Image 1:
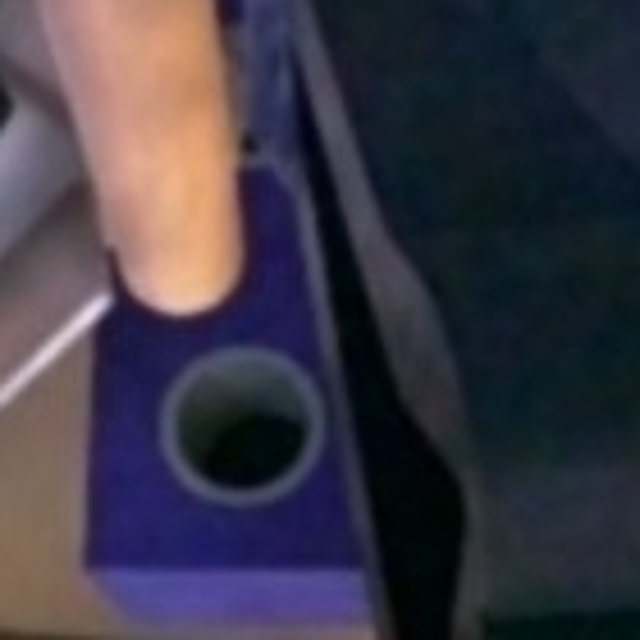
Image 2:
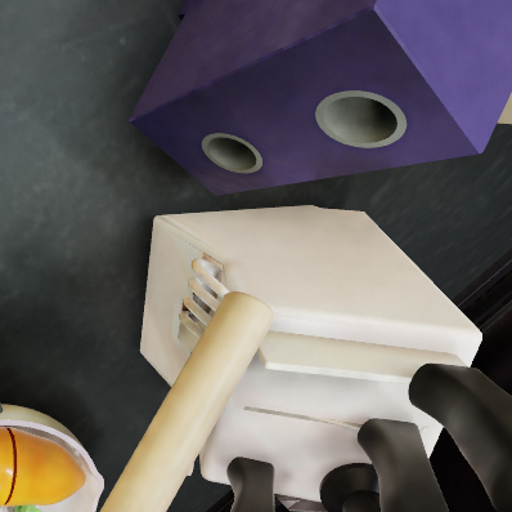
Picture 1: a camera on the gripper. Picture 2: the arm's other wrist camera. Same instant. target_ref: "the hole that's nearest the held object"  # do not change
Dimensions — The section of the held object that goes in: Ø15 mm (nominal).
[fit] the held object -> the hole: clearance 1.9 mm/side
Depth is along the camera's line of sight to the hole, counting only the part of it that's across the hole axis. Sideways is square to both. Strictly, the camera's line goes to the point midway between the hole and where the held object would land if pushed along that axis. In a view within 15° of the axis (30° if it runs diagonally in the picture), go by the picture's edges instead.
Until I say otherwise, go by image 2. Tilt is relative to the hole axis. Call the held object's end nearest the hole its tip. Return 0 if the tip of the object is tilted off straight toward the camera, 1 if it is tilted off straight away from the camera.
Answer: 1
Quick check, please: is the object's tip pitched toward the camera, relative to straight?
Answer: No
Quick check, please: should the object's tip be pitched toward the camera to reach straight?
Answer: Yes
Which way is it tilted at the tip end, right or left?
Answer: right
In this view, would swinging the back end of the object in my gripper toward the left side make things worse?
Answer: Yes
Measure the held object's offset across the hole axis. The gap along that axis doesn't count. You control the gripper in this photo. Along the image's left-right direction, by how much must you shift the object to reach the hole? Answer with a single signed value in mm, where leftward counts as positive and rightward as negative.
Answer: -4 mm
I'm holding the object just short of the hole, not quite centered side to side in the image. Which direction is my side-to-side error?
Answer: Leftward.
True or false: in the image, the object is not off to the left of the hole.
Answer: False
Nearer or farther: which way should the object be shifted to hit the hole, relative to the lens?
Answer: Nearer
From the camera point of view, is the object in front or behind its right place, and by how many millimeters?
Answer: Behind, 6 mm
